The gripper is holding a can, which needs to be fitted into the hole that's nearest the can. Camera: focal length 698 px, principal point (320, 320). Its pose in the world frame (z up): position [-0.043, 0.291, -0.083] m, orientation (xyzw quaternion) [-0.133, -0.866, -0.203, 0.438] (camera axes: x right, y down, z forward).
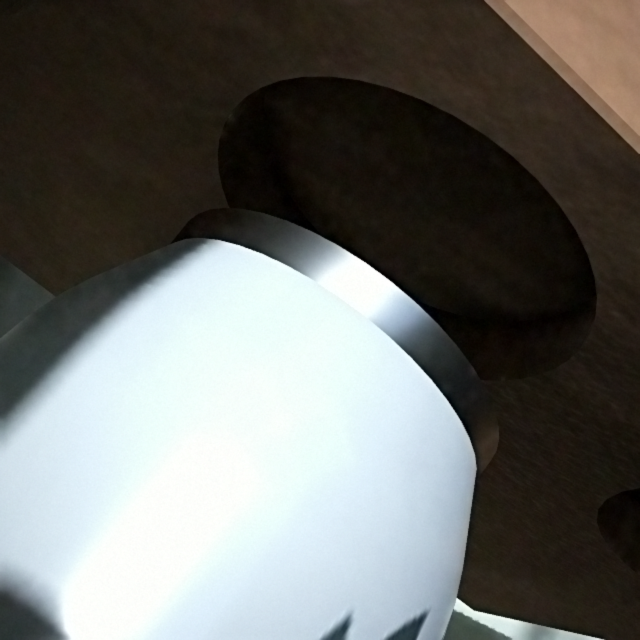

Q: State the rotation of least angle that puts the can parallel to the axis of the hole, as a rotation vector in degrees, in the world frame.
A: [2, -3, 3]
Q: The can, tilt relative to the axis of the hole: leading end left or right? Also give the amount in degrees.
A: Right, 5°
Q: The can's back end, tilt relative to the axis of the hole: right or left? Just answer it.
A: Left
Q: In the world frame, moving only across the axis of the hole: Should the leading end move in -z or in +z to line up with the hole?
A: +z
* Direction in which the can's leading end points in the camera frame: [0.57, -0.70, 0.43]
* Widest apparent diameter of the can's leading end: 384 px
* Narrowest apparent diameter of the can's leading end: 157 px
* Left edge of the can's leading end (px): (179, 244)
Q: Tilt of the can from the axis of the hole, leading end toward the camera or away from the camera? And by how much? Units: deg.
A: 0°
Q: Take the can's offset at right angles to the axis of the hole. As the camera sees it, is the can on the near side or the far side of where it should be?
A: the far side
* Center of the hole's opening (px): (388, 254)
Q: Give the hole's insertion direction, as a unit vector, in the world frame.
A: [-0.90, -0.43, 0.00]
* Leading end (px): (326, 355)
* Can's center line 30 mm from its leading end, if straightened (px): (167, 600)
